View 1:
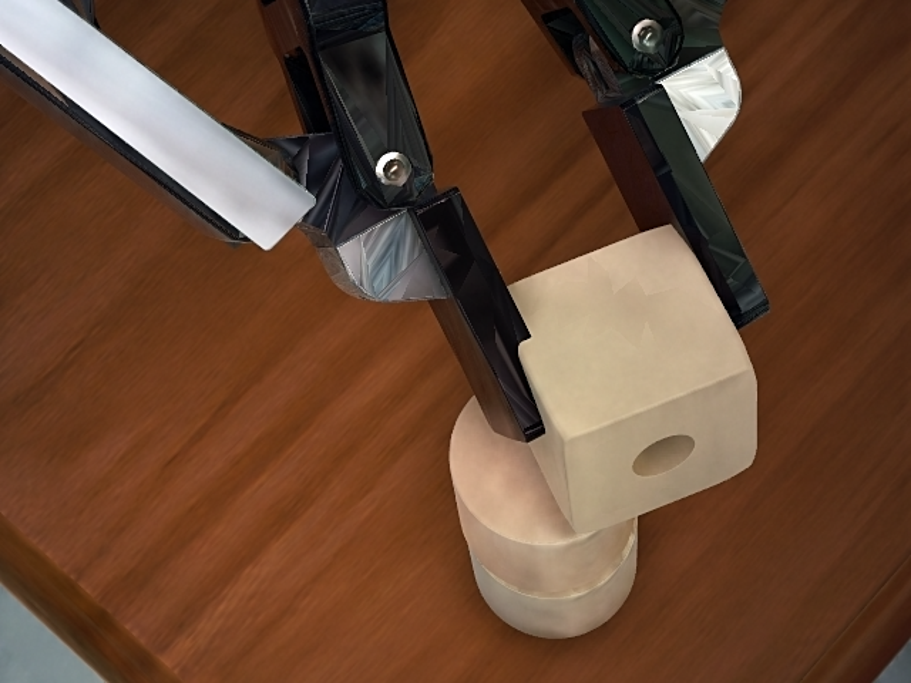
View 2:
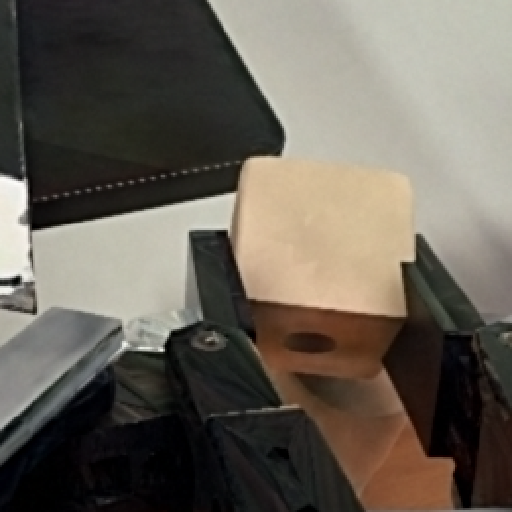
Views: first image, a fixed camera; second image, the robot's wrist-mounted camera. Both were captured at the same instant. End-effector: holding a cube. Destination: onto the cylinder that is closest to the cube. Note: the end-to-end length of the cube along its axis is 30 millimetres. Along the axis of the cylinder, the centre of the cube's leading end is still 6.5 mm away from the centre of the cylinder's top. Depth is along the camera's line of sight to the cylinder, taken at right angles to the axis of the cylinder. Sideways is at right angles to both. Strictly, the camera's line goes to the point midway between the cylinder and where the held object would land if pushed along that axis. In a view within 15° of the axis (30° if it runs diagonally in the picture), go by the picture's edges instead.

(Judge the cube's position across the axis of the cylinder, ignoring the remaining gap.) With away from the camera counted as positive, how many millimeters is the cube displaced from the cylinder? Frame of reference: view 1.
1.6 mm
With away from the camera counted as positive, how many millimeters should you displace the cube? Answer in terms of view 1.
-1.6 mm
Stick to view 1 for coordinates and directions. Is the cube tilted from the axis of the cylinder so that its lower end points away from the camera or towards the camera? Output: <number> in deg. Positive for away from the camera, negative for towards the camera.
-13
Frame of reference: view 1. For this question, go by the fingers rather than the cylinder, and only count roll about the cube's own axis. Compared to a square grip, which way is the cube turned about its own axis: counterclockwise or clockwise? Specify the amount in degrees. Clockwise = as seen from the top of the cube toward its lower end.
8° clockwise
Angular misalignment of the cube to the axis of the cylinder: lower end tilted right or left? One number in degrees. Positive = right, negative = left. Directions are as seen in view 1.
+4
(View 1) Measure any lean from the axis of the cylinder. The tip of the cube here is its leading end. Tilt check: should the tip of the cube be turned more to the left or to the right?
left
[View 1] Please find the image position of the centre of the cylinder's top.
[542, 454]
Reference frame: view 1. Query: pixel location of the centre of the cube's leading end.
[629, 432]
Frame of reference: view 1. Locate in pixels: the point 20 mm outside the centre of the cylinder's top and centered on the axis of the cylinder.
[541, 414]
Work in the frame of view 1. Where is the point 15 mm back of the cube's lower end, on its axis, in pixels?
[625, 381]
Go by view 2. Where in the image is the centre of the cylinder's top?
[357, 349]
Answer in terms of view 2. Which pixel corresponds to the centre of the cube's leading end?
[299, 304]
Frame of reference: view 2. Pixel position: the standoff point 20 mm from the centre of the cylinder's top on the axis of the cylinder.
[383, 287]
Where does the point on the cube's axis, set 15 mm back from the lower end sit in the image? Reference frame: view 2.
[312, 270]
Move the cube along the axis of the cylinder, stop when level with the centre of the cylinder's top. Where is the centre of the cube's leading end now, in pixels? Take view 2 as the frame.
[293, 323]
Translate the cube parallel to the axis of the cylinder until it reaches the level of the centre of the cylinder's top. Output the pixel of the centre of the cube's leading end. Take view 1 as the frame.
[628, 445]
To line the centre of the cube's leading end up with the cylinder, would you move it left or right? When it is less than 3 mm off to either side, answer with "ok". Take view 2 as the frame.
right
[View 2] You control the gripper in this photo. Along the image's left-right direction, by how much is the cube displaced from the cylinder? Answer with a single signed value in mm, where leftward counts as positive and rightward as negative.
+13.3 mm
